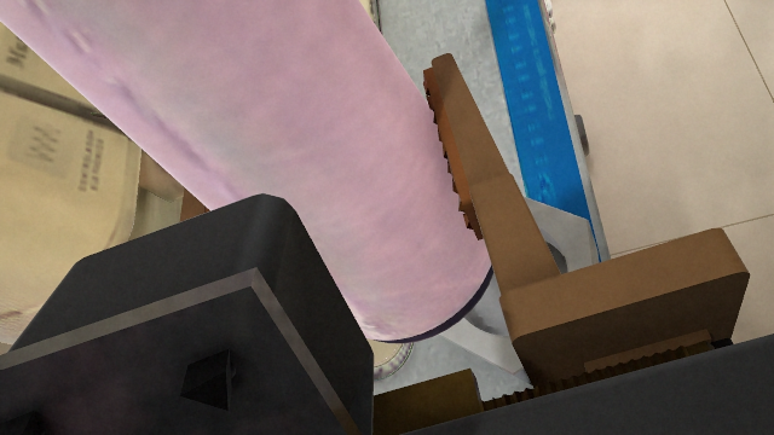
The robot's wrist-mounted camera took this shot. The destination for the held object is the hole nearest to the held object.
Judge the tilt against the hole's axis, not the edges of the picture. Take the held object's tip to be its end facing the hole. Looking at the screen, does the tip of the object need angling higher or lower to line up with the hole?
Higher
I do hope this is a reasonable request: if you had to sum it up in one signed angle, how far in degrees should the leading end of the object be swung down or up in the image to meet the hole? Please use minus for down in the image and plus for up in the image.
+9°
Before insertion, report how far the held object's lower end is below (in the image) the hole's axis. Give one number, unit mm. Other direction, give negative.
+23.4
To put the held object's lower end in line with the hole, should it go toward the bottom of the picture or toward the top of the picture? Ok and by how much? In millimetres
Up, 23.4 mm
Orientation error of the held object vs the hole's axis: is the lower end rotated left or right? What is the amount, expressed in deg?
Right, 1 deg
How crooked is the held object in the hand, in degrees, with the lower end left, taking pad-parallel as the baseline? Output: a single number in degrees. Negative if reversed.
-4
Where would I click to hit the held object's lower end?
(409, 256)
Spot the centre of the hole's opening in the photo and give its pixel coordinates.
(506, 275)
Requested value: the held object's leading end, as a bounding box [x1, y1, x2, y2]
[329, 179, 498, 344]
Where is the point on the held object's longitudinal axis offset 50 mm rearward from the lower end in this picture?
(313, 144)
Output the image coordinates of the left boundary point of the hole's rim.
(449, 282)
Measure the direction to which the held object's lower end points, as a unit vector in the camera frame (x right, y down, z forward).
[0.40, 0.48, 0.78]
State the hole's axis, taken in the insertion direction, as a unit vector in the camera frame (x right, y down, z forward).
[0.39, 0.34, 0.86]
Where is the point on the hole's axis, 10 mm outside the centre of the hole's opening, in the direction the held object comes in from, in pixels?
(501, 269)
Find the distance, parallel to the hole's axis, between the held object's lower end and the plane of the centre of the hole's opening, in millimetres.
110.0 mm
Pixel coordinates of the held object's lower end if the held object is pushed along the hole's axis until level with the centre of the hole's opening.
(503, 331)
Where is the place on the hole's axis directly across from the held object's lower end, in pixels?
(417, 172)
